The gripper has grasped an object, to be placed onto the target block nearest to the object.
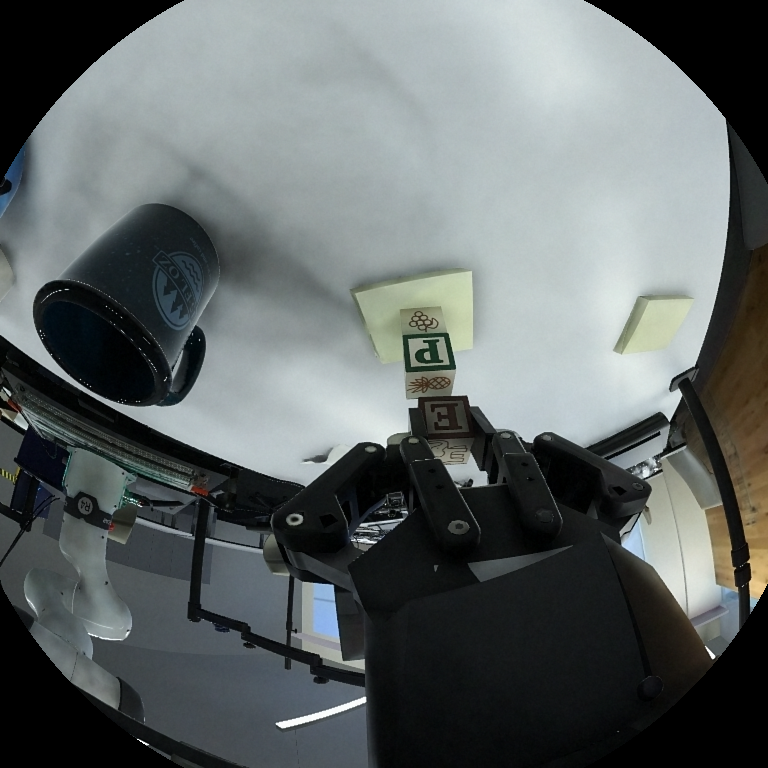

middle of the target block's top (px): [430, 385]
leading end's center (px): [440, 411]
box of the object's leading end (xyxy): [416, 395, 467, 426]
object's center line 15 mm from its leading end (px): [443, 431]
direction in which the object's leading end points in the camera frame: [0.01, -0.72, 0.70]
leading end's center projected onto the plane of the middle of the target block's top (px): [438, 395]
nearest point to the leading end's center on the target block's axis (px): [432, 402]
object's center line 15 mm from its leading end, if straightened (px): [443, 433]
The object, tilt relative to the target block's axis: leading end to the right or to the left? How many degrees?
0°
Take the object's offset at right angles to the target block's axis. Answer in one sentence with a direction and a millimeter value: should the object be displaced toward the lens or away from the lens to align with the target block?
It should be displaced 12.7 mm toward the lens.
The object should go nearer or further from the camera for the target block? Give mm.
Nearer, 12.7 mm.
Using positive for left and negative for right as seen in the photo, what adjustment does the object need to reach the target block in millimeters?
+4.3 mm
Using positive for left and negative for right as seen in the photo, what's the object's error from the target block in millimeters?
-4.3 mm
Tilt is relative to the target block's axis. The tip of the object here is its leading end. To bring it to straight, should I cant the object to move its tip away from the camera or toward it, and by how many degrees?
Tip toward the camera, 9°
